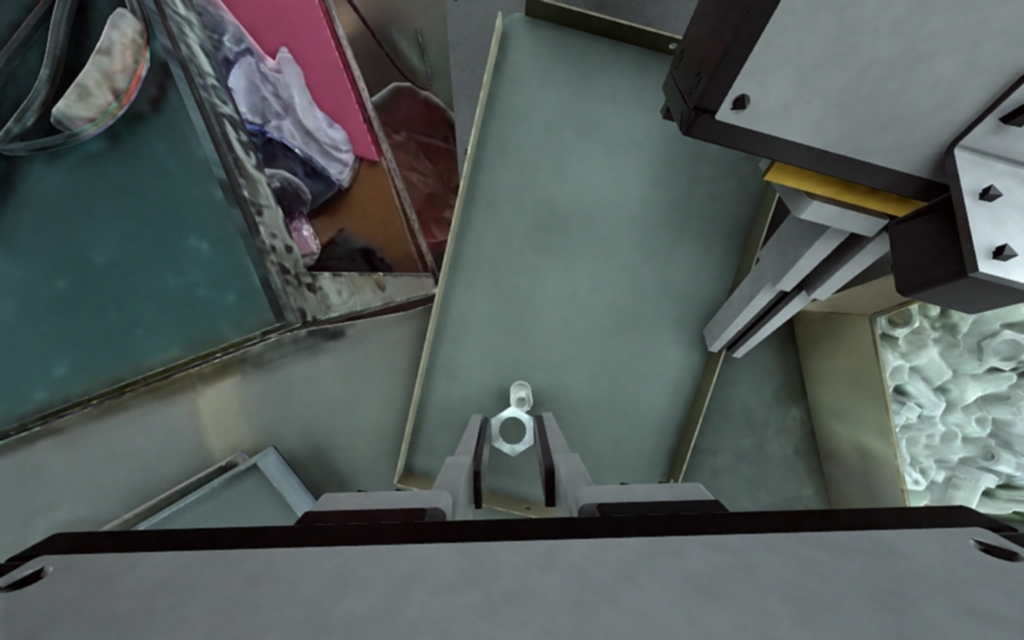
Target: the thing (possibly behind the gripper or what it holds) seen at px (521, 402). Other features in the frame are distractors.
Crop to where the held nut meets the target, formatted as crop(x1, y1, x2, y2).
crop(460, 350, 570, 460)
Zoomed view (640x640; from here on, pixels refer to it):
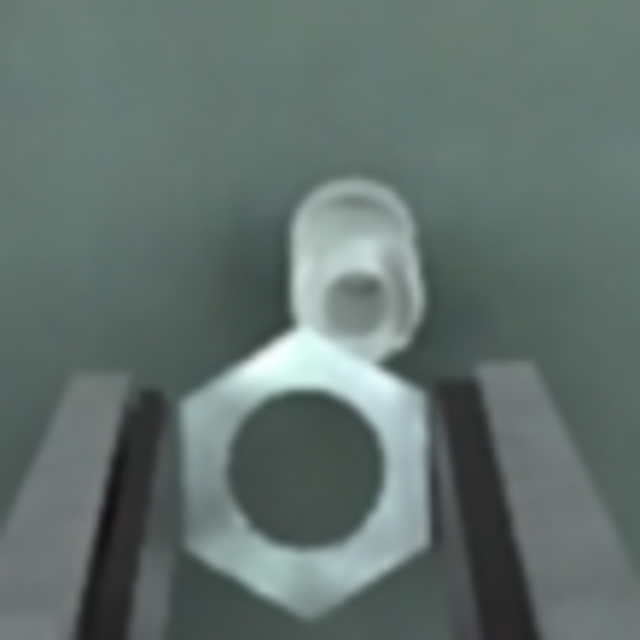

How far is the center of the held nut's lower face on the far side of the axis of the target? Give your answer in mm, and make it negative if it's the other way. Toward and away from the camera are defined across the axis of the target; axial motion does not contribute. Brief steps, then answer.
Leading end at [306, 467], target at [358, 304]
Gap along the axis ≈ 28.0 mm
Pushed straight on, it lands at [305, 326]
Its miss has a component of 20.2 px further from the camera
Scale that way ≈ 11.43 px/mm
Offset = 20.2 / 11.43 = 1.8 mm
So: 1.8

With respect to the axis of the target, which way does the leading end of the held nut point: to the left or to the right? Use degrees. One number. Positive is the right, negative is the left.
0

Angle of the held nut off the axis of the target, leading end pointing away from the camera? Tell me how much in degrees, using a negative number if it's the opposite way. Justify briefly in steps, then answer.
If it were straight, the held nut would be seen about 24° from end-on
It's seen about 5° from end-on
Its rear end leans 24 - 5 = 19° nearer to the camera, so its leading end points further from the camera
So: 19
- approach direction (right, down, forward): [0.00, -0.13, 0.99]
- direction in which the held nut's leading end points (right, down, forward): [0.02, 0.21, 0.98]
